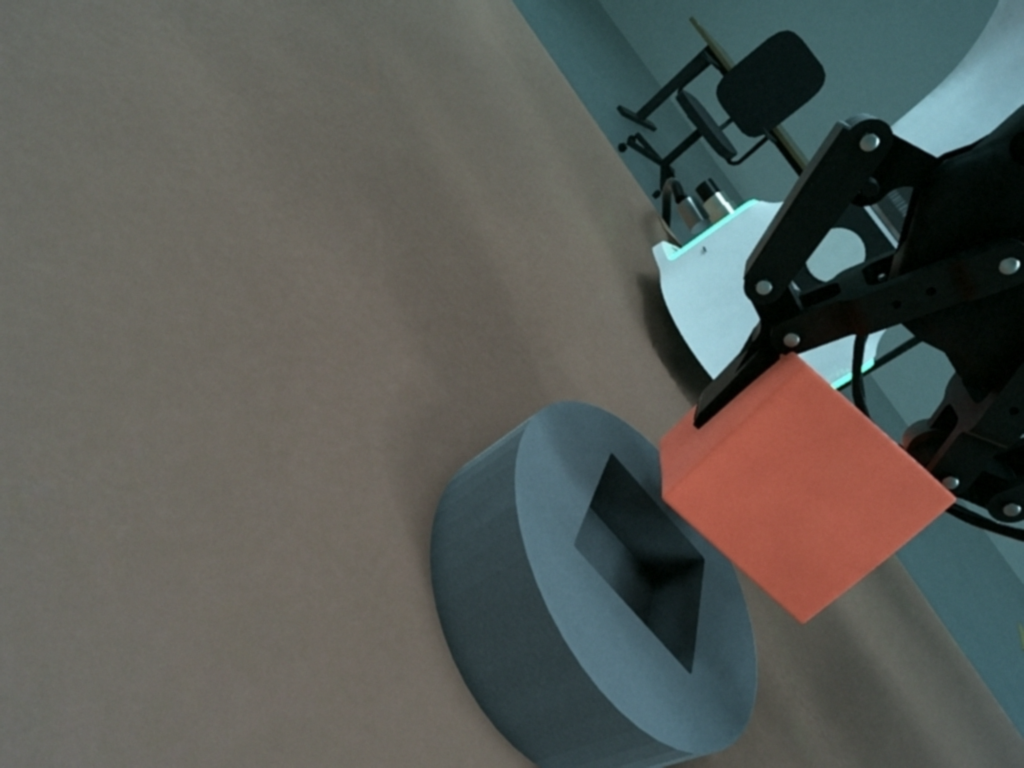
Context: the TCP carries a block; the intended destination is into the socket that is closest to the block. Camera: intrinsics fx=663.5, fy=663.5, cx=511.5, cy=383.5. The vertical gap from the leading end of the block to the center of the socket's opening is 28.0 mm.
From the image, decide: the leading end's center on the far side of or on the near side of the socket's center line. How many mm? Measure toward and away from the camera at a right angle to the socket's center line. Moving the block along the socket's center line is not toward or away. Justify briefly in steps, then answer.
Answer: Leading end at x=721, y=521, socket at x=647, y=553
Gap along the axis ≈ 28.0 mm
Pushed straight in, it lands at x=660, y=552
Its miss has a component of 12.3 px to the far side
Scale that way ≈ 1.28 px/mm
Offset = 12.3 / 1.28 = 9.6 mm
Answer: far side, 9.6 mm
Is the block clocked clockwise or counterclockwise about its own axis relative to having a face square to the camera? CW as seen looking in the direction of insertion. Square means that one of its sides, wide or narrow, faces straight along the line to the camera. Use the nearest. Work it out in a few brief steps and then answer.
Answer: Across its leading end, its midline runs from x=659, y=465 to x=784, y=577
Square to the camera, that would run from x=663, y=459 to x=786, y=589
So it's rolled about 21° counterclockwise
Answer: counterclockwise
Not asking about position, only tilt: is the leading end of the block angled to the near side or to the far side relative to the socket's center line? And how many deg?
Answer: near side, 9°
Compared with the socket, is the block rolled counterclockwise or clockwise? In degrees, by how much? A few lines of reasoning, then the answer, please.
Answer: Across its leading end, its midline runs from x=659, y=465 to x=784, y=577
Matched to the socket, that would run from x=659, y=467 to x=783, y=575
So it's rolled about 3° clockwise
Answer: clockwise, 3°
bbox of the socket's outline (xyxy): [572, 451, 706, 675]
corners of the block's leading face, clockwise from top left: x=658, y=440, x=770, y=539, x=802, y=625, x=660, y=498
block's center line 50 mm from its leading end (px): x=829, y=426
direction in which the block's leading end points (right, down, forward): [-0.64, 0.71, 0.30]
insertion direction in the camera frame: [-0.67, 0.52, 0.52]
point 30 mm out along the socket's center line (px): x=714, y=519
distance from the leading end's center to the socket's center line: 9.8 mm
